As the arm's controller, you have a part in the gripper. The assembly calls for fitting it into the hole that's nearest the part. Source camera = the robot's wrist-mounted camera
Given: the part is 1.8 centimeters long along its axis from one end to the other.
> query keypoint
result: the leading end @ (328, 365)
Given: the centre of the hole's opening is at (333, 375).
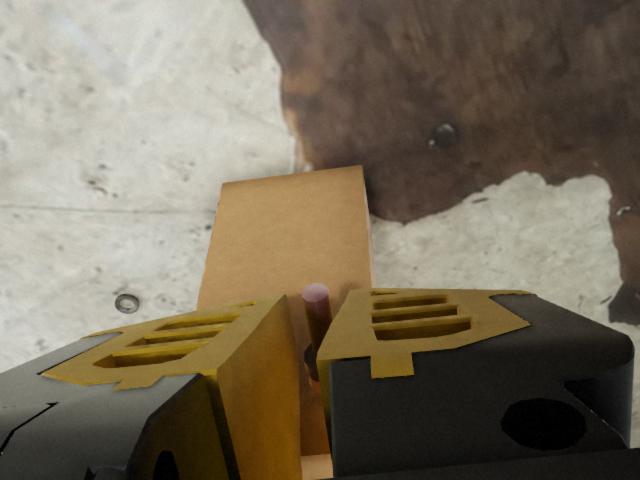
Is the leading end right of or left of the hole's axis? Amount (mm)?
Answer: left, 1 mm
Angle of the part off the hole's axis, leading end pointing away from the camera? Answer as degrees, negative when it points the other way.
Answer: 3
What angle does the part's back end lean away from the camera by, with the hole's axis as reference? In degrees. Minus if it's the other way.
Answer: -3
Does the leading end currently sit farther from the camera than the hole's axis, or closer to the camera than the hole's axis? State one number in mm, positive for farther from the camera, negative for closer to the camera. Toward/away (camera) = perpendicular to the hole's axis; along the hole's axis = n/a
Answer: 0
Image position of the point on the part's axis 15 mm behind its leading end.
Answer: (316, 306)
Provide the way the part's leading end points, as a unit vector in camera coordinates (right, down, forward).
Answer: [0.14, 0.76, 0.63]
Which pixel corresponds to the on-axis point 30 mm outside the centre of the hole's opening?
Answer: (306, 245)
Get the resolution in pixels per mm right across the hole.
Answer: 5.5
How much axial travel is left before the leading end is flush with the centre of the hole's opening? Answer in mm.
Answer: 3 mm
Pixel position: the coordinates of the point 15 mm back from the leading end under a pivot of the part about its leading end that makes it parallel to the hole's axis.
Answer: (315, 303)
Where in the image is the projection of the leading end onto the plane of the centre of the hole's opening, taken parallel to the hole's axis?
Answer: (330, 375)
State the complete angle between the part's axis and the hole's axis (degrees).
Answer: 3°
